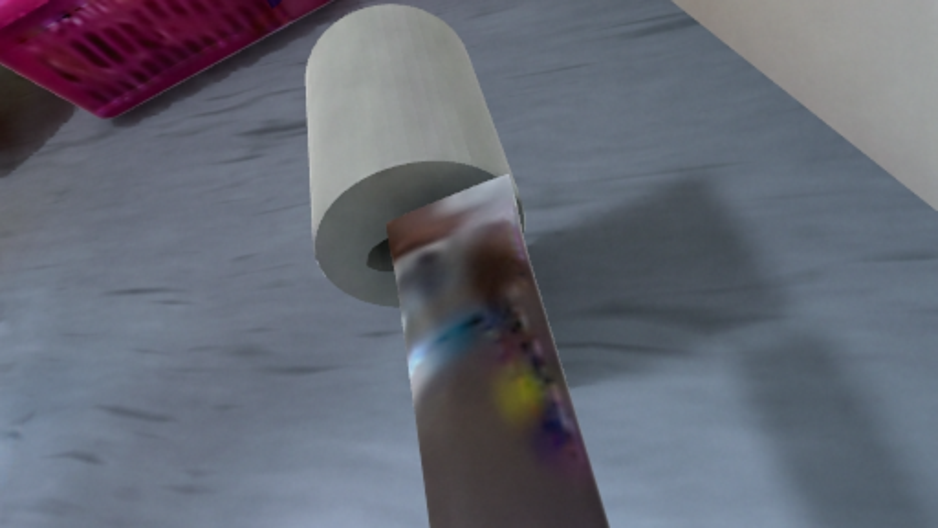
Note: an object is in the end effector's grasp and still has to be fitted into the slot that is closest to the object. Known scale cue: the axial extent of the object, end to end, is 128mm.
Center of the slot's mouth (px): [422, 243]
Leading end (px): [446, 198]
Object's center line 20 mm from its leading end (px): [467, 298]
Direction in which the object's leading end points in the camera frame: [-0.17, -0.79, 0.59]
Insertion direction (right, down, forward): [-0.19, -0.75, 0.64]
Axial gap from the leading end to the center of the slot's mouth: 2.7 mm
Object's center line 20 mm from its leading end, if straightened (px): [469, 292]
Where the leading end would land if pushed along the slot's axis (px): [443, 187]
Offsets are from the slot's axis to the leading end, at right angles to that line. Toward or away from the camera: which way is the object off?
Toward the camera
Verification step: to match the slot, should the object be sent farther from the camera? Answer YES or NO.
YES
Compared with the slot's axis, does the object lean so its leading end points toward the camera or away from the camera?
Toward
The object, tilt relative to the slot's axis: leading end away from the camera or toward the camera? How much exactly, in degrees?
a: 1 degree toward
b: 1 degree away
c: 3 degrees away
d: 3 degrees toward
d
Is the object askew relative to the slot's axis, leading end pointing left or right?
Right
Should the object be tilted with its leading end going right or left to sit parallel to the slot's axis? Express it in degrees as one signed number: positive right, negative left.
-2
